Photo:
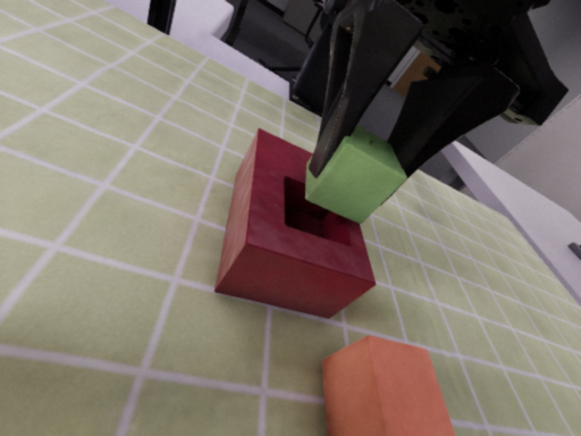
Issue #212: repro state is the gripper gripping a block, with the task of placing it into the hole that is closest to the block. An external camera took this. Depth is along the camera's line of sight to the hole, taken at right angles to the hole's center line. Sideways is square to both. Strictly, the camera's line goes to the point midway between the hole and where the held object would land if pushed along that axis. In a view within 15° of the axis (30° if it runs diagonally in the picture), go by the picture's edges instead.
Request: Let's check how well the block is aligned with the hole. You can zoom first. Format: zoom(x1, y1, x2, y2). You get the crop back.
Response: zoom(240, 90, 430, 280)
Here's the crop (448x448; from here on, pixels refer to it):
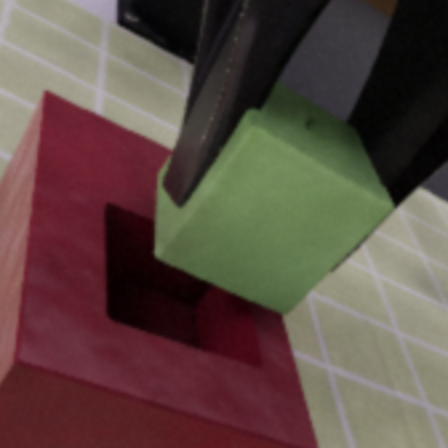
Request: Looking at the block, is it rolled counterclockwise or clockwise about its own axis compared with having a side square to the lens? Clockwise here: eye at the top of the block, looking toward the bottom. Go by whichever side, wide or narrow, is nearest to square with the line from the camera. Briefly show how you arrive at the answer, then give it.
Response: Across its bottom, its midline runs from (155, 210) to (280, 272)
Square to the camera, that would run from (162, 195) to (278, 289)
So it's rolled about 25° counterclockwise
Answer: counterclockwise
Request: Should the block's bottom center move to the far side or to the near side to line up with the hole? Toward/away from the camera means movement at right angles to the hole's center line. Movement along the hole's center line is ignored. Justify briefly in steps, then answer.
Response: Bottom at (219, 242), hole at (182, 282)
Gap along the axis ≈ 4.8 mm
Pushed straight in, it lands at (208, 255)
Its miss has a component of 37.8 px to the far side
Scale that way ≈ 2.26 px/mm
Offset = 37.8 / 2.26 = 16.7 mm
Answer: near side
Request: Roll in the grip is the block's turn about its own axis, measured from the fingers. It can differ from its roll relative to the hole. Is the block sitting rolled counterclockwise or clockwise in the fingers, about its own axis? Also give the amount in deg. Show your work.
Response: Across its bottom, its midline runs from (155, 210) to (280, 272)
Square in the fingers, that would run from (155, 210) to (279, 271)
So it's rolled about 1° clockwise
Answer: 1 degree clockwise
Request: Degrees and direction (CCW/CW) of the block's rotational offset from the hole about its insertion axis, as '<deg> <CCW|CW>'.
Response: 6 CW
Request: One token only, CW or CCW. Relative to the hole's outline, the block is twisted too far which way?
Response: CW
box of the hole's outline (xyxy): [104, 199, 266, 374]
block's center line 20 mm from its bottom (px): (271, 179)
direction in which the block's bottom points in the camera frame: [-0.48, 0.63, 0.61]
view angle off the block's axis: 62 degrees
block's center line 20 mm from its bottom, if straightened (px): (271, 179)
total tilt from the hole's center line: 0 degrees
